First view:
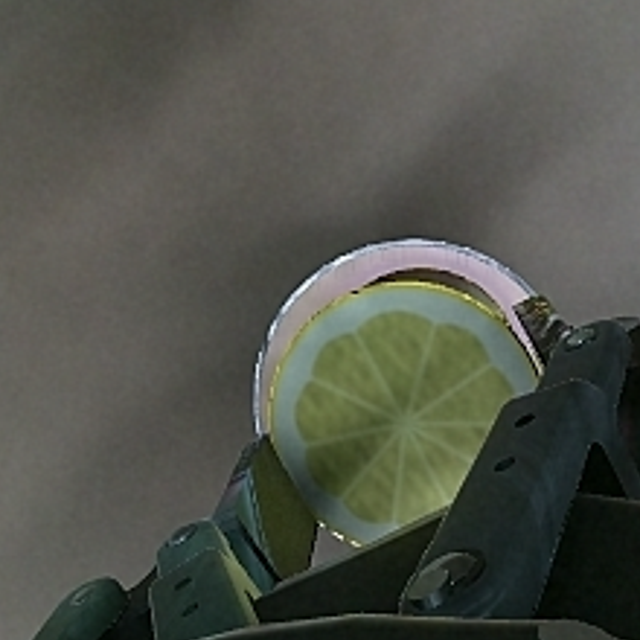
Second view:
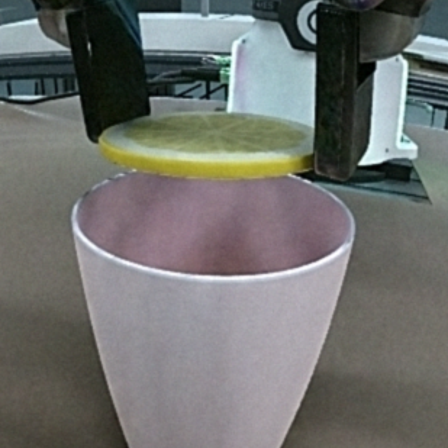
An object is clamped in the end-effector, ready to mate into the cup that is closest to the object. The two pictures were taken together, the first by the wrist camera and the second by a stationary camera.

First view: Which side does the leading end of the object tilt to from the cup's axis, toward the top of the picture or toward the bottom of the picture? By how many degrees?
Down, 1°
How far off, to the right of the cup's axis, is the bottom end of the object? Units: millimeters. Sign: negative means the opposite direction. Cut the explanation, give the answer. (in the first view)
-1
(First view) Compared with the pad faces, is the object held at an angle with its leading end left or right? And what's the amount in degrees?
Unclear from this view: probably between 26° left and 12° right. I'd look again from closer, or from another side.
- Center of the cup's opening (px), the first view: (414, 404)
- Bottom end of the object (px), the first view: (407, 420)
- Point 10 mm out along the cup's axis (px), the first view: (411, 414)
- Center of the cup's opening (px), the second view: (213, 206)
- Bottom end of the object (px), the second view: (214, 145)
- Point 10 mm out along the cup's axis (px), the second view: (214, 171)
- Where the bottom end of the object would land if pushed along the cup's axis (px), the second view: (213, 205)
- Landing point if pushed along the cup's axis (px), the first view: (411, 403)
